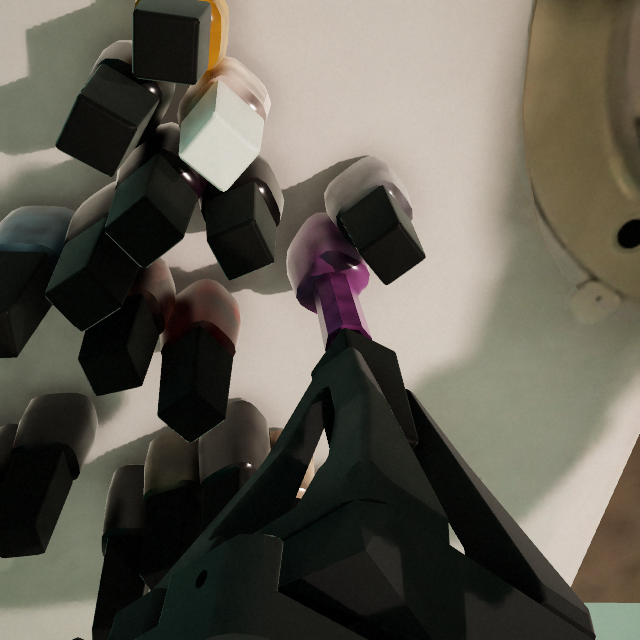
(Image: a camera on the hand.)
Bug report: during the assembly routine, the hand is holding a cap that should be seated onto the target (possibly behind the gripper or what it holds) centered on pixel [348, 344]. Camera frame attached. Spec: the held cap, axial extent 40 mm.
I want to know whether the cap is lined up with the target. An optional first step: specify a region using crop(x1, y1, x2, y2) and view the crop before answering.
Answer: crop(280, 280, 430, 430)
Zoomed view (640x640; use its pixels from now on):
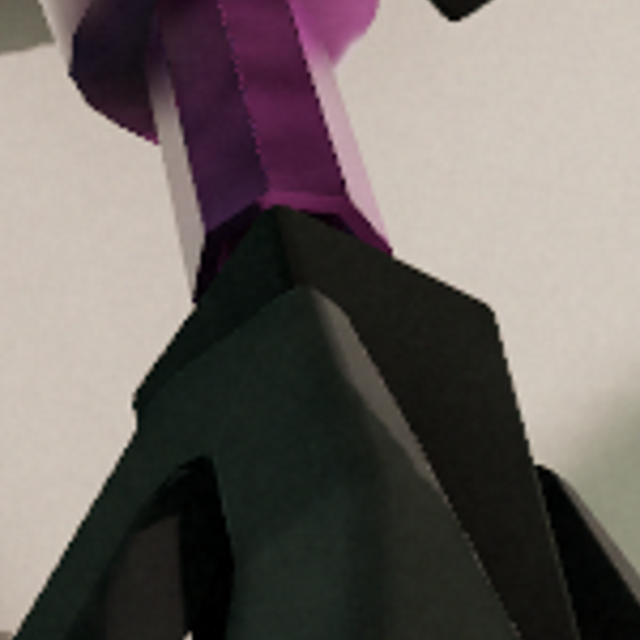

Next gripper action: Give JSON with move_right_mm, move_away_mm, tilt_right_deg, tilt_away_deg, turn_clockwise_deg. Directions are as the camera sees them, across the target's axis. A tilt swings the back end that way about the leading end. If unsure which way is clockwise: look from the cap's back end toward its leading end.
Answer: {"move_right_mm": 0.0, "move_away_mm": -1.5, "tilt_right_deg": 0, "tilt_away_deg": 0, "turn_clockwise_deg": 0}
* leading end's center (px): (313, 358)
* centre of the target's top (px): (291, 275)
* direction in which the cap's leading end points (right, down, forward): [-0.10, -0.50, 0.86]
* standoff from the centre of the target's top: 8.7 mm
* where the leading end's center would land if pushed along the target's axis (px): (295, 292)
